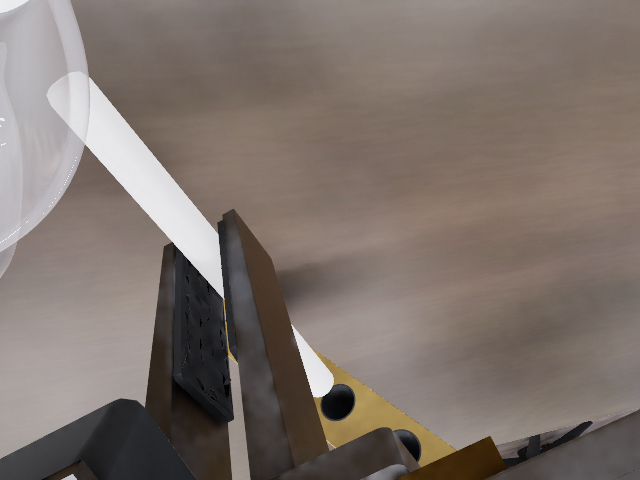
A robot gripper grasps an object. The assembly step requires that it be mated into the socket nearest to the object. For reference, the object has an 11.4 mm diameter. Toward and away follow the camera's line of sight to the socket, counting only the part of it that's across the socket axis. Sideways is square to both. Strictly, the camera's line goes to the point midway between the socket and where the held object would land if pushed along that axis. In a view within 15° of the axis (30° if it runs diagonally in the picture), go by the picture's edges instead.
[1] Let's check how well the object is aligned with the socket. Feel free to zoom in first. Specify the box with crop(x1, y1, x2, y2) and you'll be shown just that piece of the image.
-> crop(270, 350, 370, 450)
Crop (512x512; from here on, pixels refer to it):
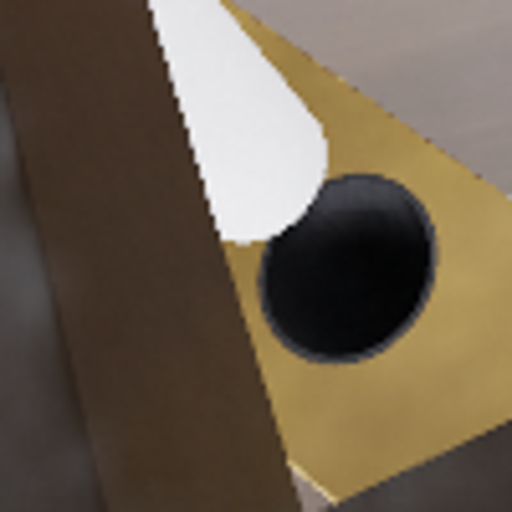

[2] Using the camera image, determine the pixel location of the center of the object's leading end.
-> (261, 176)

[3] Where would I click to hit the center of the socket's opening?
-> (346, 267)

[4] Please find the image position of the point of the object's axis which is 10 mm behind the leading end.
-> (201, 106)

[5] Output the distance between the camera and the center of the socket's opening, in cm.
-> 20.8 cm

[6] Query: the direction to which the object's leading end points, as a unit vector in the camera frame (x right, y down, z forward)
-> [0.43, 0.67, 0.60]

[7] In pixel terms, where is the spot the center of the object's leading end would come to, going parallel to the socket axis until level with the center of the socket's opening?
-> (293, 206)

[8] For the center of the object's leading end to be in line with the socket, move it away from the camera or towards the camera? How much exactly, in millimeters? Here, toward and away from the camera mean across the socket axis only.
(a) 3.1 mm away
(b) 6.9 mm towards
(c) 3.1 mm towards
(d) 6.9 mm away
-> b

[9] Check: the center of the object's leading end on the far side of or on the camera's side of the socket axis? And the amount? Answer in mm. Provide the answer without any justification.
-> 6.9 mm to the far side

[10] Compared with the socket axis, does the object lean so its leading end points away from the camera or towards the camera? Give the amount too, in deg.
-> 7 deg towards
